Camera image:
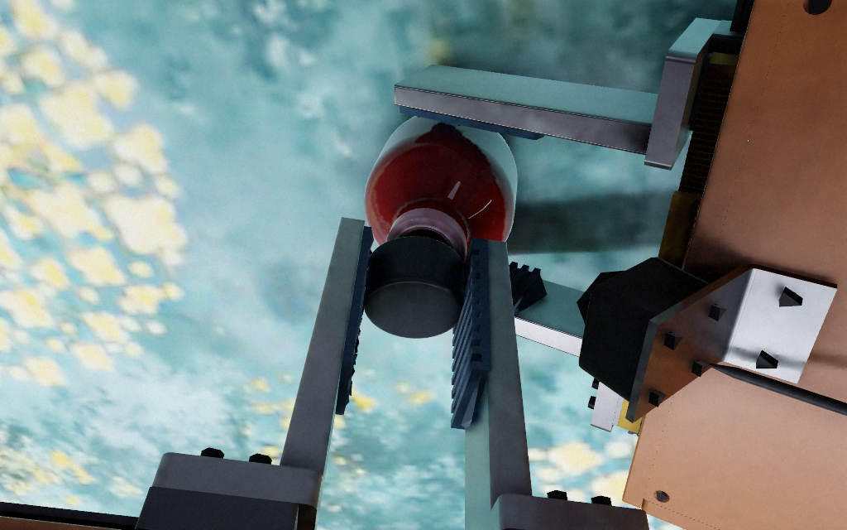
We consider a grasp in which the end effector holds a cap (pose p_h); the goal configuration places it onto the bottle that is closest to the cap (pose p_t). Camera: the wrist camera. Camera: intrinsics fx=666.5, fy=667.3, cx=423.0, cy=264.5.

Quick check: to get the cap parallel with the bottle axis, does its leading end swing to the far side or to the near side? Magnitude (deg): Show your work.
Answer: If it were straight, the cap would be seen about 34° from end-on
It's seen about 49° from end-on
Its back end leans 49 - 34 = 15° to the far side, so its leading end points to the near side
Final answer: Far side, 15 degrees
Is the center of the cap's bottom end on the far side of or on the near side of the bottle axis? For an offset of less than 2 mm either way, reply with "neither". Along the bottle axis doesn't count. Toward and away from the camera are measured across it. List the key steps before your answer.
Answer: Leading end at (416, 269), bottle at (425, 254)
Gap along the axis ≈ 4.3 mm
Pushed straight on, it lands at (418, 261)
Its miss has a component of 8.5 px to the far side
Scale that way ≈ 3.11 px/mm
Offset = 8.5 / 3.11 = 2.7 mm
Final answer: Far side
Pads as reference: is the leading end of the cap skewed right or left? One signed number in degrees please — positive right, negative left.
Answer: 0
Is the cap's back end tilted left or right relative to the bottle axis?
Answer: Right
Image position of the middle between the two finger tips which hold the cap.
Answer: (417, 264)
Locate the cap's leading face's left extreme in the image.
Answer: (367, 261)
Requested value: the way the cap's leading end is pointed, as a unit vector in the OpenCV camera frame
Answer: [0.05, -0.75, 0.66]
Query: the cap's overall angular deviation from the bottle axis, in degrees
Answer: 17 degrees
